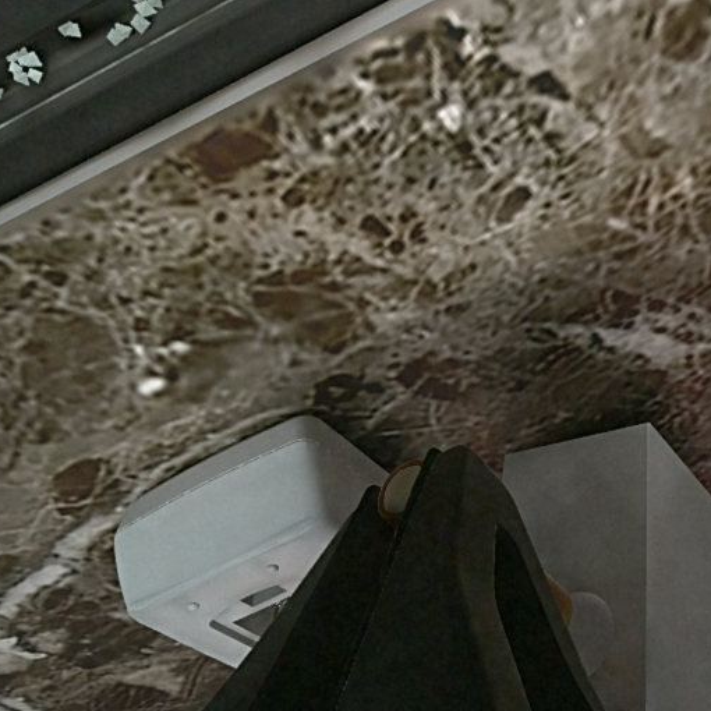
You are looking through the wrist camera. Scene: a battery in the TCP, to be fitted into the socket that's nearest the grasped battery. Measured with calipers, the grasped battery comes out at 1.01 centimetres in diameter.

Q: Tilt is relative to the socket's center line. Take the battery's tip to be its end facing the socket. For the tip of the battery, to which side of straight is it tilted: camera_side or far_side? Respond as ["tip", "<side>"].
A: ["tip", "camera_side"]
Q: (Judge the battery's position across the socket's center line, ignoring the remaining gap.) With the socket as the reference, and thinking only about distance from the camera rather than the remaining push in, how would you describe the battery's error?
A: Further from the camera than the target
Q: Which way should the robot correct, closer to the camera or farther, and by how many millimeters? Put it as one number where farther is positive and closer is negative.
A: -4.2 mm
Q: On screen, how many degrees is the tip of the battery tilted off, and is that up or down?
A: 1.8°, down
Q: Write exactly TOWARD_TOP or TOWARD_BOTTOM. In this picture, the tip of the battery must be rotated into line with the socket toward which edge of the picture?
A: TOWARD_TOP
